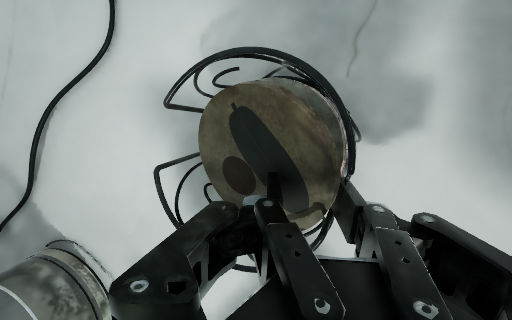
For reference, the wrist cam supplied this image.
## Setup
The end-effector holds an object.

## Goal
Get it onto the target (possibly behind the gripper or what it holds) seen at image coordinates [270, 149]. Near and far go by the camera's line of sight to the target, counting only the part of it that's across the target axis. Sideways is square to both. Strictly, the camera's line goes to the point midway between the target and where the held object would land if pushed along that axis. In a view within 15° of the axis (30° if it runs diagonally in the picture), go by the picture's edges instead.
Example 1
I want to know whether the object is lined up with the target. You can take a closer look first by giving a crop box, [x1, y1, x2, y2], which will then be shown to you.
[160, 20, 410, 270]
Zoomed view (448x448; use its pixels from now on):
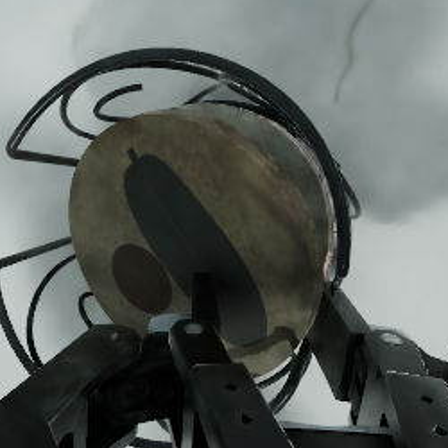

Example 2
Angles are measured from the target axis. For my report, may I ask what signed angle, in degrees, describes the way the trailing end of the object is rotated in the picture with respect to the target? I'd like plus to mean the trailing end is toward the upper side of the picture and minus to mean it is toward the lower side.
-6°

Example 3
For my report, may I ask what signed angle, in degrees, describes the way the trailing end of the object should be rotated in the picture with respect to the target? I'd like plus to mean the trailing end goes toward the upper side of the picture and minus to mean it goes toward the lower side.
+6°

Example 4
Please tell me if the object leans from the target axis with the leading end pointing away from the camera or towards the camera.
Towards

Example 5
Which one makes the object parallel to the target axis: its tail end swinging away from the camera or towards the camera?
Towards
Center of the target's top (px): x=198, y=232
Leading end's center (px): x=187, y=250
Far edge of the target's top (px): x=100, y=281
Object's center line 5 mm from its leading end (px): x=180, y=255
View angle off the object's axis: 42°
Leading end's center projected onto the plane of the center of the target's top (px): x=203, y=241
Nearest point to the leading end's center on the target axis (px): x=181, y=240
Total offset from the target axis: 4.2 mm
